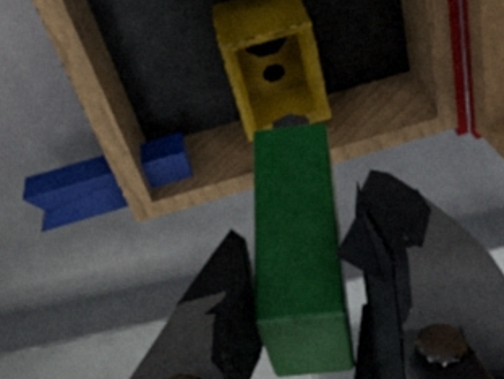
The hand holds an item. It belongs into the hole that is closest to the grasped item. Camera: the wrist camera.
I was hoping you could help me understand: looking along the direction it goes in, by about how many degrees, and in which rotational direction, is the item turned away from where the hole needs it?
3° clockwise
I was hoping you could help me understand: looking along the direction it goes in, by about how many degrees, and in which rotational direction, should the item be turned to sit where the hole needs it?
3° counterclockwise
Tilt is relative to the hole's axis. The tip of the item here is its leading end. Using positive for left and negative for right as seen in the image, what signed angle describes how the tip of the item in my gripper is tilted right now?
-11°
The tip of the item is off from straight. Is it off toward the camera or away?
toward
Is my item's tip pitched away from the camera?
No.
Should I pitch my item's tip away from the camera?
Yes.
